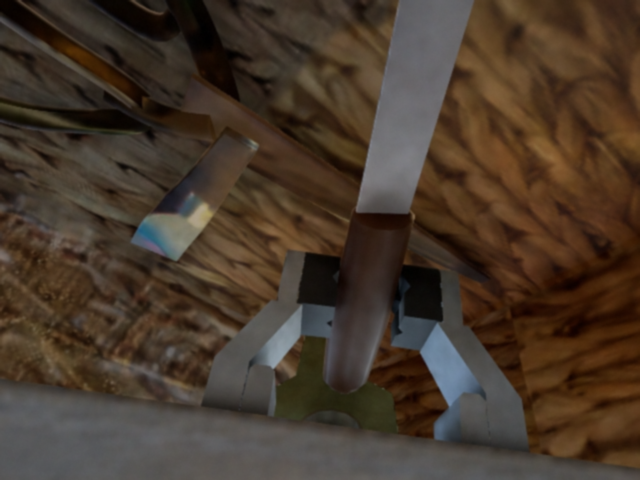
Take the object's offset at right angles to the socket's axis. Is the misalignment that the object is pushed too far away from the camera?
Yes

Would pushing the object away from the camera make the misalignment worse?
Yes

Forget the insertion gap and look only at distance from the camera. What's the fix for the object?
Move it toward the camera.
